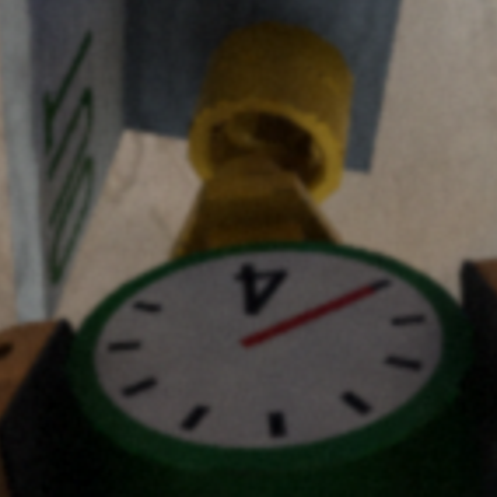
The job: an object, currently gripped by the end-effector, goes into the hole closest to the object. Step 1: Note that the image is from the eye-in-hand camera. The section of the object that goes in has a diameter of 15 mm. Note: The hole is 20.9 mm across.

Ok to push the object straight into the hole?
Not yet. Swing the object's rear end 8 degrees left and 25 degrees away from the camera, pivoting on its leading end. Then guide it straight in.
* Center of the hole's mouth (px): (264, 158)
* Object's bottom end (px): (249, 191)
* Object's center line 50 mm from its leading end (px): (267, 348)
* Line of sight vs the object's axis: 23 degrees
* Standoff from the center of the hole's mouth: 7.9 mm
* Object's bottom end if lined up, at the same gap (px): (257, 190)
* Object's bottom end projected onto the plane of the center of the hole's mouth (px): (256, 159)
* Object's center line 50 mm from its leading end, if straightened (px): (190, 463)
